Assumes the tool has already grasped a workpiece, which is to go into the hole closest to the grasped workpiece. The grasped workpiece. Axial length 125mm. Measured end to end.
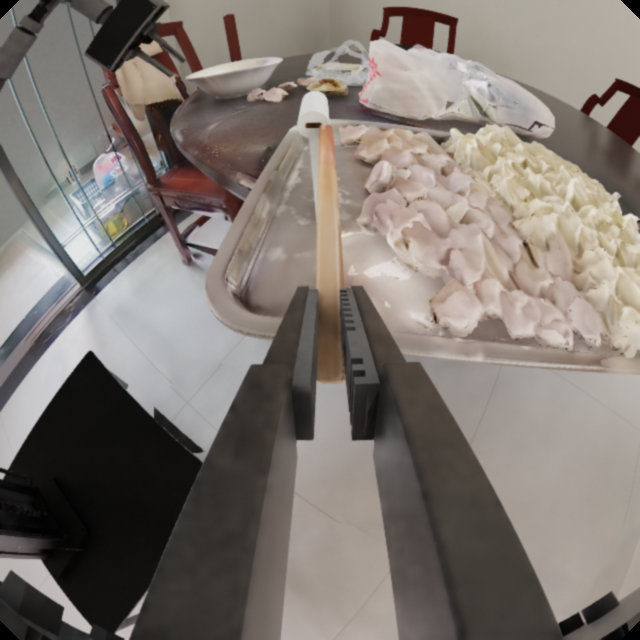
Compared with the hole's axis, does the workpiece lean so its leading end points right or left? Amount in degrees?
0 degrees
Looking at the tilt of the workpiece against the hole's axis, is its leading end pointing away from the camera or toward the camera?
Toward
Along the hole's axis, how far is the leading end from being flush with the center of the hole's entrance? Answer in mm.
1.8 mm
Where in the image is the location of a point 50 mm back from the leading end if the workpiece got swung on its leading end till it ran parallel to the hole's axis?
(327, 169)
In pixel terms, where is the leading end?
(325, 126)
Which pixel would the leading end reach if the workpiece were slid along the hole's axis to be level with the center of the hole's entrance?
(325, 125)
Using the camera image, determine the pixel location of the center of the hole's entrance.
(313, 125)
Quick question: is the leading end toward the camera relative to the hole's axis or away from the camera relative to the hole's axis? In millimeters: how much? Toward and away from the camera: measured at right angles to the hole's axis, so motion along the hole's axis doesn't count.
Toward, 0.3 mm
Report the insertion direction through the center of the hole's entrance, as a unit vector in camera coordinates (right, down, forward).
[0.00, -0.83, 0.55]
